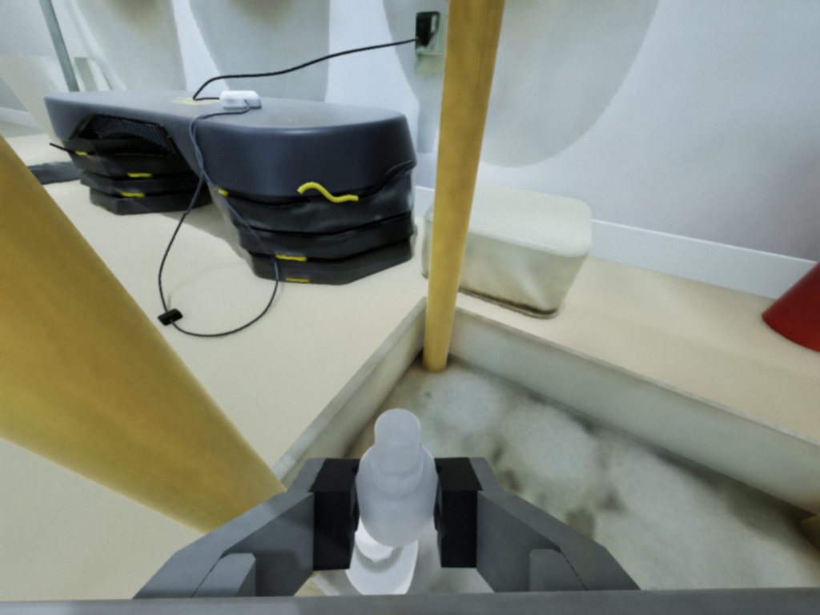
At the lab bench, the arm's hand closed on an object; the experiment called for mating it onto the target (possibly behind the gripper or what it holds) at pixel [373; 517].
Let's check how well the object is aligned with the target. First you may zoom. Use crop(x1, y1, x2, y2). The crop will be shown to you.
crop(280, 380, 510, 610)
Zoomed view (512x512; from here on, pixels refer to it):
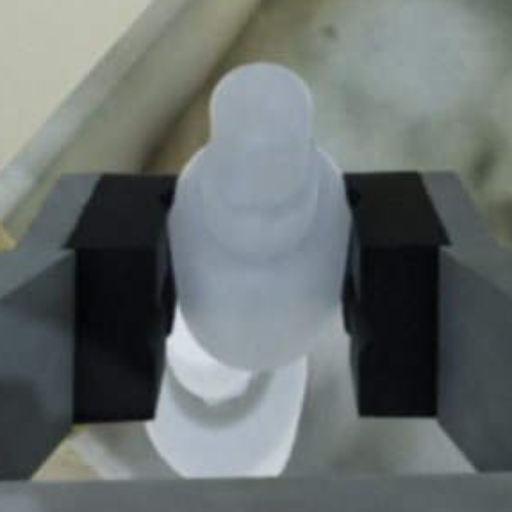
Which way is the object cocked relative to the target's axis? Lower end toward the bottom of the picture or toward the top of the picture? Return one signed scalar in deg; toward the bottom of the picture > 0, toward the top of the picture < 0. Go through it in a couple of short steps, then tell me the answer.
Lower end at (259, 268)
30 mm back along its center line: (260, 122)
If it were straight, that would be at (256, 179)
The difference has a component of 58.7 px toward the top of the picture
At about 10.08 px/mm, that's 58.7 / 10.08 = 5.8 mm
Its top leans asin(5.8 / 30) = 11° that way, so its lower end points toward the bottom of the picture
So: 11
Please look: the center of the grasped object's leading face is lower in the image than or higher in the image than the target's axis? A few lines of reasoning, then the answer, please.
Lower end at (259, 268), target at (207, 304)
Gap along the axis ≈ 31.8 mm
Pushed straight on, it lands at (262, 324)
Its miss has a component of 19.9 px toward the bottom of the picture
Scale that way ≈ 7.46 px/mm
Offset = 19.9 / 7.46 = 2.7 mm
So: Lower
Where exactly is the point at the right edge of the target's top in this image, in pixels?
(256, 305)
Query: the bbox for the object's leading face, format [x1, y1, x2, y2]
[176, 186, 342, 371]
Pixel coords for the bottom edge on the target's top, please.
(202, 368)
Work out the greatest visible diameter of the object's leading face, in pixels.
186 px
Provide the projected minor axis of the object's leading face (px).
166 px
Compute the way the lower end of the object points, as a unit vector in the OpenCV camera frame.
[-0.03, 0.87, 0.50]
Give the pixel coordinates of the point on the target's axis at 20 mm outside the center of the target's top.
(198, 270)
